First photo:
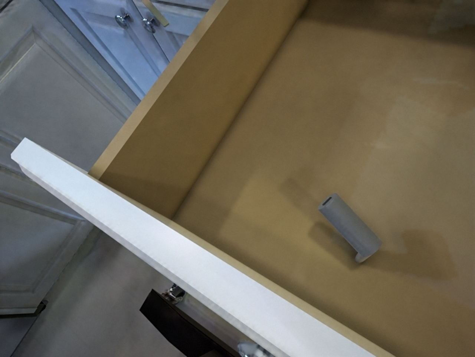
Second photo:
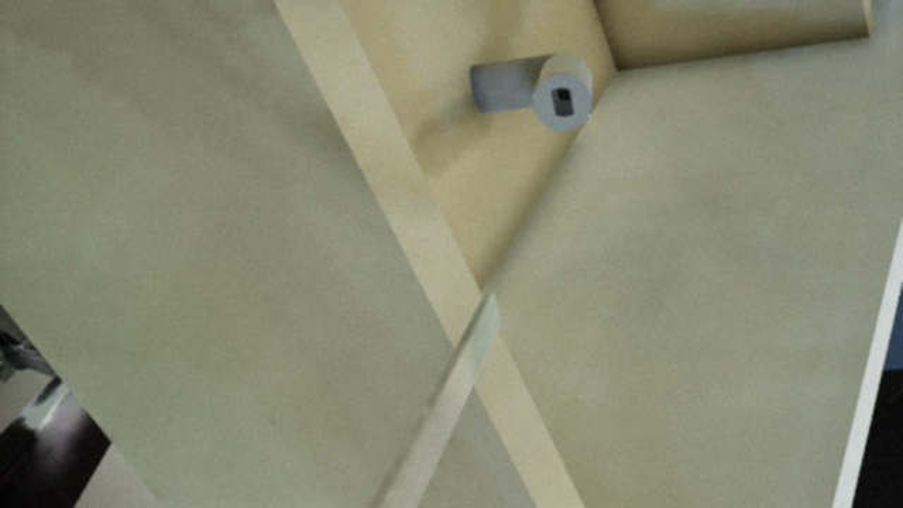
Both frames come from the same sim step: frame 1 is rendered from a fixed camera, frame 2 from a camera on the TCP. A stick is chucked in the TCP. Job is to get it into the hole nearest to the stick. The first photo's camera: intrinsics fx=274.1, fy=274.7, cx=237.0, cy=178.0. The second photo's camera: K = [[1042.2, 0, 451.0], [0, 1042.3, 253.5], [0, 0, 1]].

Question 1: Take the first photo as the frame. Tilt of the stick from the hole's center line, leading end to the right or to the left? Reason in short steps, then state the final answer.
Leading end at [166, 25]
20 mm back along its center line: [149, 5]
If it were straight, that would be at [147, 5]
The difference has a component of 1.2 px to the right
At about 1.46 px/mm, that's 1.2 / 1.46 = 0.8 mm
Its rear end leans asin(0.8 / 20) = 2° that way, so its leading end points to the left
Answer: Left
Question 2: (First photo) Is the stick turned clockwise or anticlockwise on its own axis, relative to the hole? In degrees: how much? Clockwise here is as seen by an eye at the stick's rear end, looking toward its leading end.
Anticlockwise, 1°
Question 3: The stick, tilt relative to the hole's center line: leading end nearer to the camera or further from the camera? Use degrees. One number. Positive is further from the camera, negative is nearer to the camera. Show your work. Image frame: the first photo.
If it were straight, the stick would be seen about 122° from end-on
It's seen about 127° from end-on
Its rear end leans 127 - 122 = 5° further from the camera, so its leading end points nearer to the camera
Answer: -5
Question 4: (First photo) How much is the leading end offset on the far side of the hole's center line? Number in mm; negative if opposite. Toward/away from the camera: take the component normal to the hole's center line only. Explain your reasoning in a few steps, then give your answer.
Leading end at [166, 25], hole at [326, 201]
Gap along the axis ≈ 163.6 mm
Pushed straight in, it lands at [329, 197]
Its miss has a component of 1.7 px further from the camera
Scale that way ≈ 0.36 px/mm
Offset = 1.7 / 0.36 = 4.7 mm
Answer: +4.7
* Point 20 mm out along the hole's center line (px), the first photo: [306, 179]
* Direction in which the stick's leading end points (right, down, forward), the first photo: [0.63, 0.76, -0.12]
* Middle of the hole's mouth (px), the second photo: [562, 102]
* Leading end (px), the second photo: [492, 307]
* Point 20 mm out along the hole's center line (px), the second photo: [560, 116]
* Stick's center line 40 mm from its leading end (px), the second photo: [415, 441]
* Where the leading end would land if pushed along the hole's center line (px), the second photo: [546, 90]
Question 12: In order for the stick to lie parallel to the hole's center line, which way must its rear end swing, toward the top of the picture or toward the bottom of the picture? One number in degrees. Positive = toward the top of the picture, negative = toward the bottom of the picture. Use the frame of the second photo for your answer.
-3
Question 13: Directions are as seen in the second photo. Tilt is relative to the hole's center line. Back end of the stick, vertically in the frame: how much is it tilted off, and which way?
3°, up
